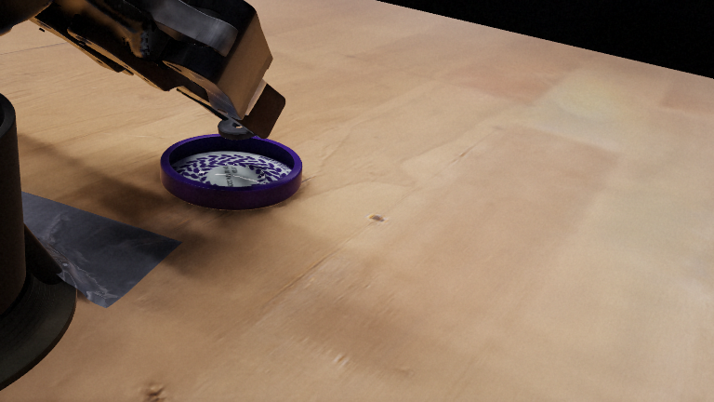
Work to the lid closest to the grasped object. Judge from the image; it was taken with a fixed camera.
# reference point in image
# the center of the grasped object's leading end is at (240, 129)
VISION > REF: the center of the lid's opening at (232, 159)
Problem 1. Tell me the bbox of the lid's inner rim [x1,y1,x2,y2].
[168, 136, 293, 187]
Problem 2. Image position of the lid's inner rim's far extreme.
(233, 136)
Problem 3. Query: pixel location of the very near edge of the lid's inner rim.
(231, 187)
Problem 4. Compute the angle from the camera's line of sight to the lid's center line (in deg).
65
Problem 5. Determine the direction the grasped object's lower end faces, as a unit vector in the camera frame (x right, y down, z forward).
[0.01, 0.83, 0.55]
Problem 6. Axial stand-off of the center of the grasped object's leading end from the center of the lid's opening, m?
0.0140 m
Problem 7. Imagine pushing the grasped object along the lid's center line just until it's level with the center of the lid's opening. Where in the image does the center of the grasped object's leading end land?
(239, 157)
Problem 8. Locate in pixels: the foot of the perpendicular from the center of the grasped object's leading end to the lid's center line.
(233, 132)
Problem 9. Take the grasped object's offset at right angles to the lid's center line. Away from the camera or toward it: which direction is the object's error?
Away from the camera.
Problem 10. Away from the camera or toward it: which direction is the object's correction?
Toward the camera.
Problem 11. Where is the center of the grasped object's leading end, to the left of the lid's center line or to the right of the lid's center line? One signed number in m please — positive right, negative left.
0.0030
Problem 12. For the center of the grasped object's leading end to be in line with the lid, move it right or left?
Left
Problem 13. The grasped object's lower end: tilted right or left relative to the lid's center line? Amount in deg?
8 deg right
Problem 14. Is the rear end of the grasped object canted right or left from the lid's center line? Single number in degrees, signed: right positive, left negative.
-8
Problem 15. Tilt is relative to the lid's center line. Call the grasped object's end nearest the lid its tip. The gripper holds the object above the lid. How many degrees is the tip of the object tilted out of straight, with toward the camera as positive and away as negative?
-5°
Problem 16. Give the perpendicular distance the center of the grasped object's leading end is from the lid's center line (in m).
0.0046
